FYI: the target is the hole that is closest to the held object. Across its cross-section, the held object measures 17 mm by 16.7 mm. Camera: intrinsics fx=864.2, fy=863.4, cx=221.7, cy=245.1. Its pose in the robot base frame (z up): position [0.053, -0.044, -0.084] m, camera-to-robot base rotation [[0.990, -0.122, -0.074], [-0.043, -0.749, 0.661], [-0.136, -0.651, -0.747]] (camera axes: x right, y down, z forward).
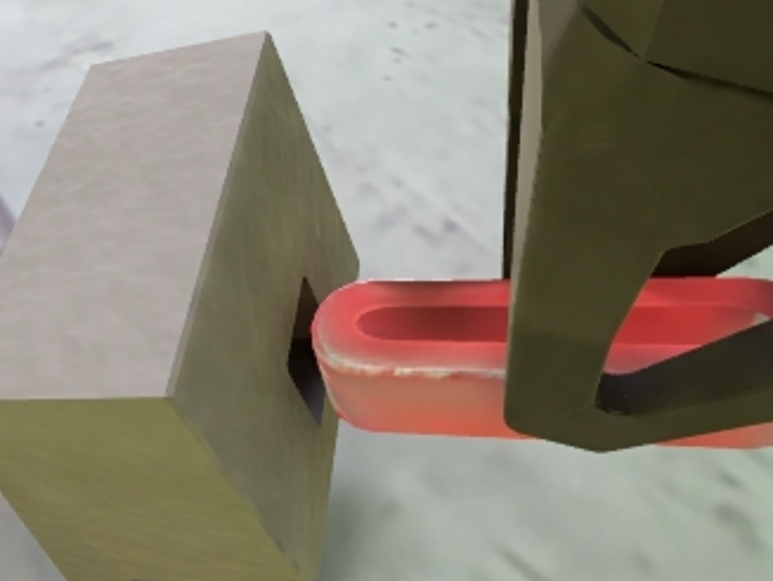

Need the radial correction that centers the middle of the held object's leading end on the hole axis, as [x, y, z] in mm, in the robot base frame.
[1.4, 2.5, -3.2]
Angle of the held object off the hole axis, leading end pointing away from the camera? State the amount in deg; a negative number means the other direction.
-6
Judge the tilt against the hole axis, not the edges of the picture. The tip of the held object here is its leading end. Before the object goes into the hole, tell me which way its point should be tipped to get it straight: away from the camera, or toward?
Away
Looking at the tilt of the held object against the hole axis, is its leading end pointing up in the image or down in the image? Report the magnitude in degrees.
3° up
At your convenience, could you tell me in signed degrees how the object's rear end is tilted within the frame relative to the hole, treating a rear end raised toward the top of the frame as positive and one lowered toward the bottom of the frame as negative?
-3°
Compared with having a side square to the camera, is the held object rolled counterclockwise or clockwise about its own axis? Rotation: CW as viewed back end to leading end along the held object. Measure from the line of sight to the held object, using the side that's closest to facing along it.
clockwise
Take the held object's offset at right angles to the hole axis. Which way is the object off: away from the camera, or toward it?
toward
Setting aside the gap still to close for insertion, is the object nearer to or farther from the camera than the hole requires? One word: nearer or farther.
nearer
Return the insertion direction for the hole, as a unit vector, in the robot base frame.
[-0.94, 0.24, -0.23]
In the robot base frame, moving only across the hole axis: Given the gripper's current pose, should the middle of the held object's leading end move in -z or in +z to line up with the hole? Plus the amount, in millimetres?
3 mm -z
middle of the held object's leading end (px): (320, 353)
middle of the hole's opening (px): (311, 351)
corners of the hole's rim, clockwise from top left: (303, 272), (333, 336), (320, 429), (286, 368)
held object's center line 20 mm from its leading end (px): (455, 356)
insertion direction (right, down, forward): [-0.91, 0.08, 0.40]
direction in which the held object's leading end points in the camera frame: [-0.95, 0.02, 0.31]
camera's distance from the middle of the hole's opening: 13.9 cm
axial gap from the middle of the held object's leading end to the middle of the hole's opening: 3 mm
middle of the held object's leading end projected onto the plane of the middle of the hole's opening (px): (303, 354)
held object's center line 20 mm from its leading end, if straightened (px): (453, 348)
